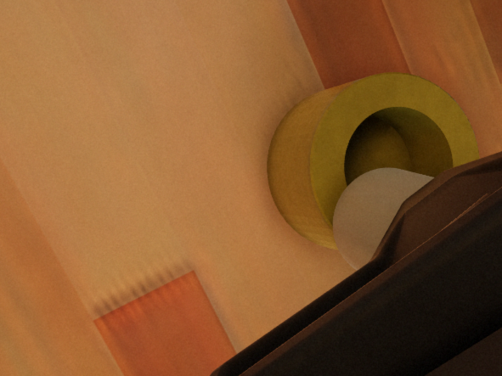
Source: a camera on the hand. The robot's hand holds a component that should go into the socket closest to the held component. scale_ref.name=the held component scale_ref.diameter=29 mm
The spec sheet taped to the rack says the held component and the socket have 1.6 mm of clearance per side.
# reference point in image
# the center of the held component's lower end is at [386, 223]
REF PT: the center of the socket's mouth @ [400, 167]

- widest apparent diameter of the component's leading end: 111 px
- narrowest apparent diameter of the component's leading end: 105 px
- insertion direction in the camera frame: [-0.45, -0.08, 0.89]
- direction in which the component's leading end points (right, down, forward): [-0.34, -0.18, 0.92]
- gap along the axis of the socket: 4 mm
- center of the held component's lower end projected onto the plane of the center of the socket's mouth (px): [380, 222]
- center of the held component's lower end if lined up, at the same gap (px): [407, 167]

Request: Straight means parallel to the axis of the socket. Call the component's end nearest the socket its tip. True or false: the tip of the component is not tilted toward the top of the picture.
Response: False

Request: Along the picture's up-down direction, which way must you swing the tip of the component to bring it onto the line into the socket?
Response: Downward

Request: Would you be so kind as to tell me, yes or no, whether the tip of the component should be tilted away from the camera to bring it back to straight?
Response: No

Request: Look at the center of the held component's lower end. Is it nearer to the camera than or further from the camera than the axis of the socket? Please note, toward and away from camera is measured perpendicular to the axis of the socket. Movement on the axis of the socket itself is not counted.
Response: nearer

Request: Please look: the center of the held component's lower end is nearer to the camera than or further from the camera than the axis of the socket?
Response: nearer
